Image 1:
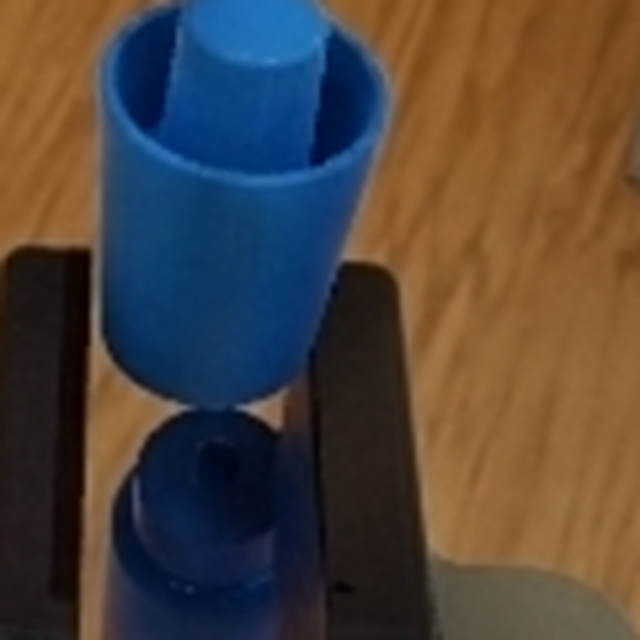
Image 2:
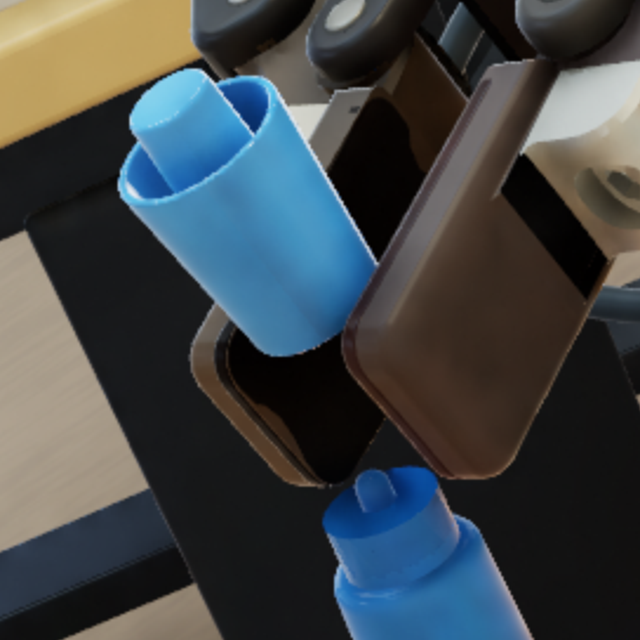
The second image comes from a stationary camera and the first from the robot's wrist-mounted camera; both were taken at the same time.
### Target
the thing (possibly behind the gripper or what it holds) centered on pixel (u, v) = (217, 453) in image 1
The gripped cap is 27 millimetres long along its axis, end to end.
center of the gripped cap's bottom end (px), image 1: [205, 331]
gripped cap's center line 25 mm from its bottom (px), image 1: [250, 46]
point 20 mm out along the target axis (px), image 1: [231, 308]
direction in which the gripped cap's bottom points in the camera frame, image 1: [-0.07, 0.67, 0.73]
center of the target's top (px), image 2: [367, 474]
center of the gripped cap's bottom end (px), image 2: [317, 305]
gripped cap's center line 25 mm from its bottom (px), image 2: [179, 116]
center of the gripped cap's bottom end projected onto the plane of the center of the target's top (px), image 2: [389, 466]
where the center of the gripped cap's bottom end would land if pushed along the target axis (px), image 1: [194, 469]
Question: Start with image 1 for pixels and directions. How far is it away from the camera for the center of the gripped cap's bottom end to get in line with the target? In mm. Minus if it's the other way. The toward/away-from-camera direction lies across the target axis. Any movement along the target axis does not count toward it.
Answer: +1.6
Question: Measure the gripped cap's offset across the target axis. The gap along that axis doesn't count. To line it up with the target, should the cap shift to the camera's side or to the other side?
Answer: the other side
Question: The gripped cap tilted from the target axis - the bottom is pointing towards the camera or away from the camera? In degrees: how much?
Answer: towards, 11 degrees
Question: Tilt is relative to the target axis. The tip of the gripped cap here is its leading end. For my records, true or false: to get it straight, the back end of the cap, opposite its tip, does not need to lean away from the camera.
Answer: True
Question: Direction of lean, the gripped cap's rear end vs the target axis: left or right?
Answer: right
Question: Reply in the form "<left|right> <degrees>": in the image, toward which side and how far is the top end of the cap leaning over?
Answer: right 3
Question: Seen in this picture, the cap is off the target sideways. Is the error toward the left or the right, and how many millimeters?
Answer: Toward the left, 1.7 mm
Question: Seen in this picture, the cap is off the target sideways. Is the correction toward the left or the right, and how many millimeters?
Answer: Toward the right, 1.7 mm
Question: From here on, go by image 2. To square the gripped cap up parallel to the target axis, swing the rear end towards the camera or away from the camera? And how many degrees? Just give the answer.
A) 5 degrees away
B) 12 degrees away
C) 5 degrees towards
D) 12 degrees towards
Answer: A
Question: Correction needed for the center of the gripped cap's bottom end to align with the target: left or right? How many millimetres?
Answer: left, 2.3 mm
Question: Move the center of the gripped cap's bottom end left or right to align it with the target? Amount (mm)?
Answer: left, 2.3 mm
